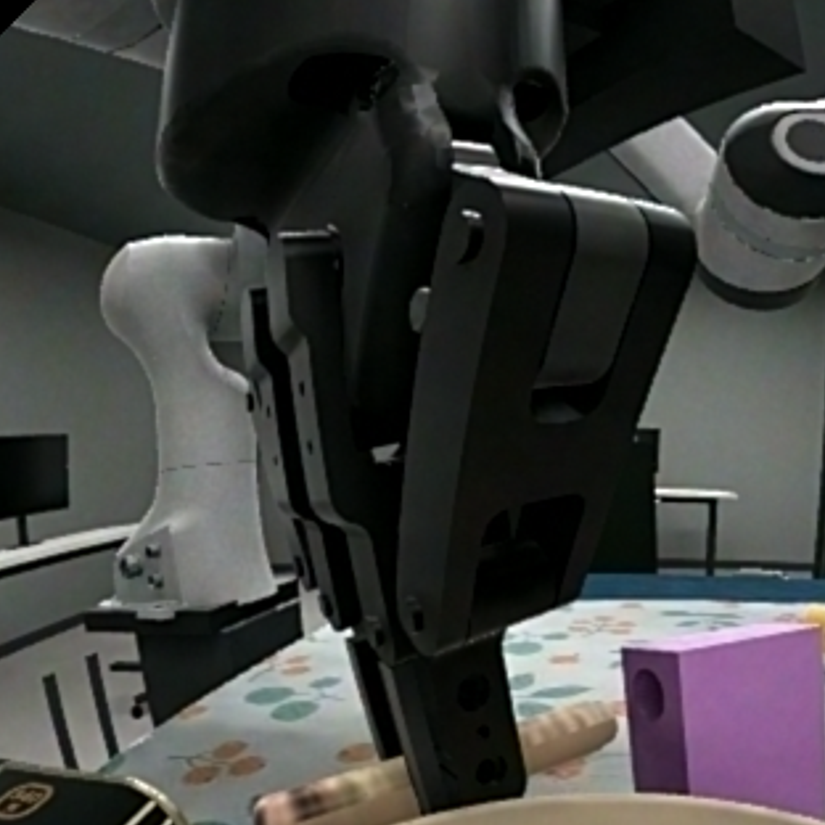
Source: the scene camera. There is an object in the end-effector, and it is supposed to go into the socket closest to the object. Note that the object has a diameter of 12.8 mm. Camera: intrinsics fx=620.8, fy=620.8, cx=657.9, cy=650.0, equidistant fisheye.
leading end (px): (605, 720)
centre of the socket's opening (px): (647, 695)
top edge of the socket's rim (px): (641, 668)
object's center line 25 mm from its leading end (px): (522, 749)
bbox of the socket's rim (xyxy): [632, 668, 664, 722]
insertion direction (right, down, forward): [0.81, -0.14, 0.57]
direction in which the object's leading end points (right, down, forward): [0.70, -0.19, 0.69]
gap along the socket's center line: 9.0 mm
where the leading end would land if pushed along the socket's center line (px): (635, 713)
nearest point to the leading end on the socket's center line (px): (617, 701)
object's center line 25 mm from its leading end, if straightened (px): (513, 742)
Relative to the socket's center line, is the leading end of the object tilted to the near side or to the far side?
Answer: far side
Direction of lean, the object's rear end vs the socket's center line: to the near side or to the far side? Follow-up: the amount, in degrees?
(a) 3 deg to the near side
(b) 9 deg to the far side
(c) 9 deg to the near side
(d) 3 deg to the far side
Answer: c
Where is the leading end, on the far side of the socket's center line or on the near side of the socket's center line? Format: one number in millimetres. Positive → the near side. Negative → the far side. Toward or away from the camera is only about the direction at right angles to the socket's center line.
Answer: -7.6
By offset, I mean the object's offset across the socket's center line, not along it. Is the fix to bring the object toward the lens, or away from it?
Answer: Toward the lens, 7.6 mm.
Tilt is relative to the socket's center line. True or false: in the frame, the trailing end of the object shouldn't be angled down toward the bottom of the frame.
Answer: True
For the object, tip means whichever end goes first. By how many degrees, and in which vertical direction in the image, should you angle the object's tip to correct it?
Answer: 5° down
